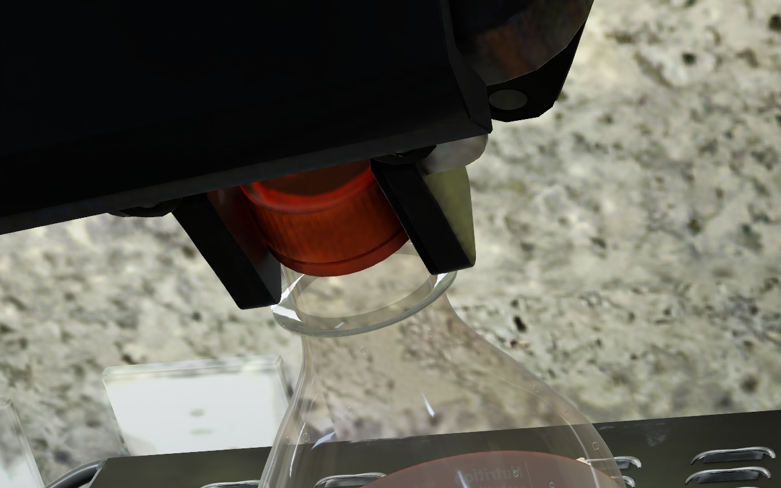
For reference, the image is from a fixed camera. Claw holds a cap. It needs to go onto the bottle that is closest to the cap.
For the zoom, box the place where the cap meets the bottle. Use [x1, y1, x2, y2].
[190, 70, 590, 470]
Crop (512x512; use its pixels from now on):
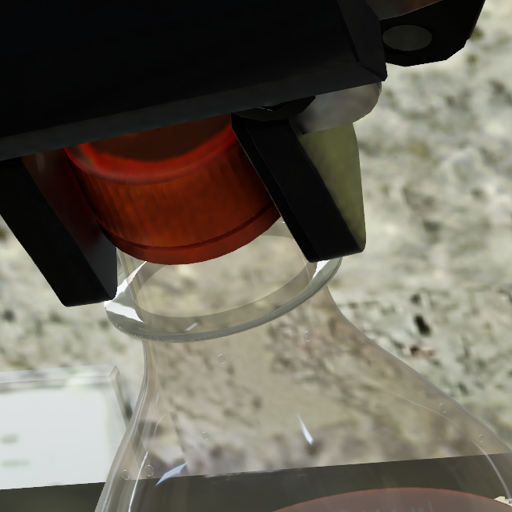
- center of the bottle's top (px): (220, 267)
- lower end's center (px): (198, 175)
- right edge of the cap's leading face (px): (303, 136)
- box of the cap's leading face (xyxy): [92, 90, 306, 264]
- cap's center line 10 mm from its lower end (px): (176, 127)
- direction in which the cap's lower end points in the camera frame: [0.28, 0.61, 0.74]
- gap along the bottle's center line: 14 mm
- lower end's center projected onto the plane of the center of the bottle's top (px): (225, 264)
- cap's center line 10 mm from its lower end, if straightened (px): (178, 109)
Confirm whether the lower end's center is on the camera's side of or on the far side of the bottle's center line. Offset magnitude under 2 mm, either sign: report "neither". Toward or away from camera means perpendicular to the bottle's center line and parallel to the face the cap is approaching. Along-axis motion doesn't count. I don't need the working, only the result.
neither
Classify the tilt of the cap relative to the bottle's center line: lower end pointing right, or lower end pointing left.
right
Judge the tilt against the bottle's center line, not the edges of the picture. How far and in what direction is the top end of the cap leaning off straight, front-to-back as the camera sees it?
22° toward the camera
